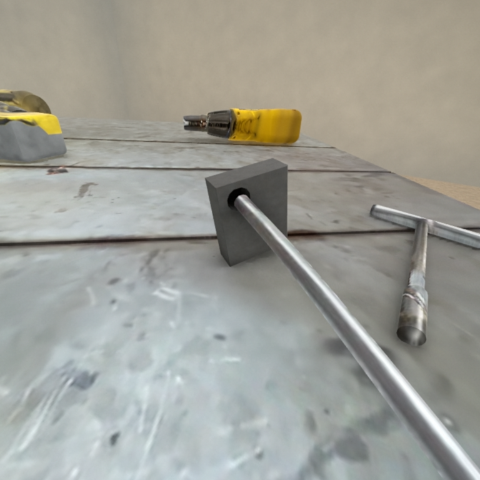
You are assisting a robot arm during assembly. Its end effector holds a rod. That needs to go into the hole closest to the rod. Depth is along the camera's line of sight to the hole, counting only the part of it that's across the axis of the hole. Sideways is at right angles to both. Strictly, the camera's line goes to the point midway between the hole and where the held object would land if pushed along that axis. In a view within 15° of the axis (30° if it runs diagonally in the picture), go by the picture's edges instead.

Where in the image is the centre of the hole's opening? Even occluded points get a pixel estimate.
[239, 199]

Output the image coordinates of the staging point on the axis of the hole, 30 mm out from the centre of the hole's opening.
[264, 221]

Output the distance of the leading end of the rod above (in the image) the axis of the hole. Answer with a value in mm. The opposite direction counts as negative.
-0.1

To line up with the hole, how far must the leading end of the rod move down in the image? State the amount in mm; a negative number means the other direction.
-0.1

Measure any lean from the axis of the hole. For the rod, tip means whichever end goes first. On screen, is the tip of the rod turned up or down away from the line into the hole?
up

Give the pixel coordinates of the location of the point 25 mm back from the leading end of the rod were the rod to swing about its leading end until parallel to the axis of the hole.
[262, 219]

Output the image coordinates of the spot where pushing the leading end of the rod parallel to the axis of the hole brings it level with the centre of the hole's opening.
[239, 200]

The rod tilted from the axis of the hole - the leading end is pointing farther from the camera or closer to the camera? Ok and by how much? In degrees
7° closer

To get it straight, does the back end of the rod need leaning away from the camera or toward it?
Toward the camera

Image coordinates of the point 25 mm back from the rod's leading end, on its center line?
[260, 227]

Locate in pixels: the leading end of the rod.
[241, 201]

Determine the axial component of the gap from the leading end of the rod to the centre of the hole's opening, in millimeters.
1.6

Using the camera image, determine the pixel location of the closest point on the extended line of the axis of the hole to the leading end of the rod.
[240, 200]
